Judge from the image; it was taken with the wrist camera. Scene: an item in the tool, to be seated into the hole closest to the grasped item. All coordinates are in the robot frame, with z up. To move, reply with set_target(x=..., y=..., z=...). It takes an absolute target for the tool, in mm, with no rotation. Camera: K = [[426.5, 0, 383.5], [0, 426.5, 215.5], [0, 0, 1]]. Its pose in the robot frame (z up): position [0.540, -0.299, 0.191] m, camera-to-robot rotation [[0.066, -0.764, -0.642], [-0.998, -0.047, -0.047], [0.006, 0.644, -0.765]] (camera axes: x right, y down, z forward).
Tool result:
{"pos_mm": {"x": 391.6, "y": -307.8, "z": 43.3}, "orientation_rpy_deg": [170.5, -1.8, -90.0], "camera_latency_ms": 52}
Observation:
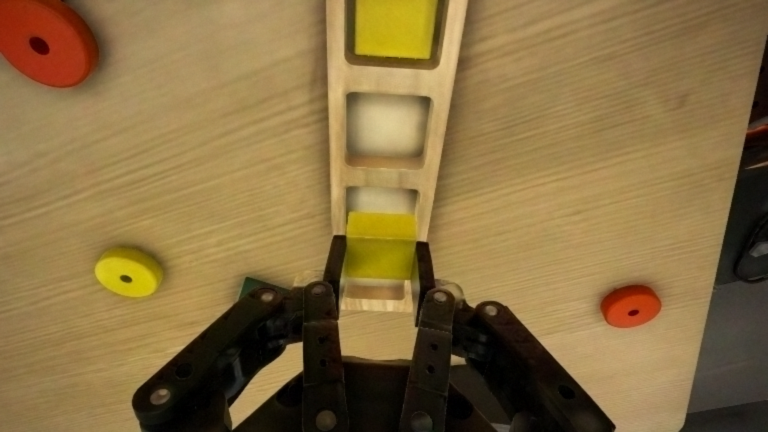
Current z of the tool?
43.3 mm

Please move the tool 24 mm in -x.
set_target(x=367.6, y=-307.8, z=43.3)

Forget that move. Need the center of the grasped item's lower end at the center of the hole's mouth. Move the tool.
set_target(x=386.4, y=-308.0, z=23.8)
